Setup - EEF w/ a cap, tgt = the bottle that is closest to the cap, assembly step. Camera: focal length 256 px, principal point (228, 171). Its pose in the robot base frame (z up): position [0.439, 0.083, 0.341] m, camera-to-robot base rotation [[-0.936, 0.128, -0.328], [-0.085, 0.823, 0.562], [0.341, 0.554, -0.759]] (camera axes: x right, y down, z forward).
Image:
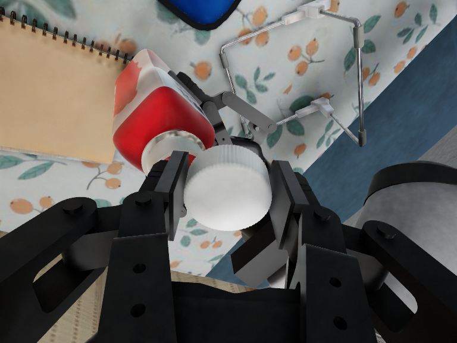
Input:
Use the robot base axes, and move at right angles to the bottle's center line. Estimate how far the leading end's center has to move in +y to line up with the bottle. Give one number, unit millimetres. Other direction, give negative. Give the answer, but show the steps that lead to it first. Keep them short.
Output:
Move right ≈ -22.1 mm, along [-0.93, -0.36, 0.00]
Move away from the camera ≈ 3.3 mm, along [-0.36, 0.93, 0.00]
y: -22.1 × -0.36 + 3.3 × 0.93 = 11.0 mm
So: 11.0

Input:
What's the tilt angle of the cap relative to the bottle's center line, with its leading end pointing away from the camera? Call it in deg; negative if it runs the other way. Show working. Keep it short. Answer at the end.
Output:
Leading end at (227, 179)
10 mm back along its center line: (227, 192)
If it were straight, that would be at (235, 191)
The difference has a component of 1.9 px towards the camera
At about 1.51 px/mm, that's 1.9 / 1.51 = 1.3 mm
Its tail end leans asin(1.3 / 10) = 7° that way, so its leading end points away from the camera
So: 7

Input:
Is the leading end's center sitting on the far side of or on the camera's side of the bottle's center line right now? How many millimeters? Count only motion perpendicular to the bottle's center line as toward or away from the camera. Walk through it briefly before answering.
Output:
Leading end at (227, 179), bottle at (180, 175)
Gap along the axis ≈ 24.1 mm
Pushed straight on, it lands at (213, 155)
Its miss has a component of 4.6 px towards the camera
Scale that way ≈ 1.4 px/mm
Offset = 4.6 / 1.4 = 3.3 mm
So: 3.3 mm to the camera's side

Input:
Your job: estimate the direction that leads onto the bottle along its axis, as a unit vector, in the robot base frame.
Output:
[0.00, 0.00, -1.00]

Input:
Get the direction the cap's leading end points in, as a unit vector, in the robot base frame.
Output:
[-0.35, 0.00, -0.94]

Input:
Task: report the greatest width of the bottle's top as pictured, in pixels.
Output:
58

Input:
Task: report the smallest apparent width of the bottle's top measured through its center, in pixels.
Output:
46

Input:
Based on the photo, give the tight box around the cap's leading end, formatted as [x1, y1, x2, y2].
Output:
[187, 144, 268, 209]

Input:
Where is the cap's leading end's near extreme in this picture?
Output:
(216, 145)

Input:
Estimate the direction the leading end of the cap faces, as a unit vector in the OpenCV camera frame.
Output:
[0.01, -0.57, 0.82]

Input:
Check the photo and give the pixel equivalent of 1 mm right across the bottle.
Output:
1.8

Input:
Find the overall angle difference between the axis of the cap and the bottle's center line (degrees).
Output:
21
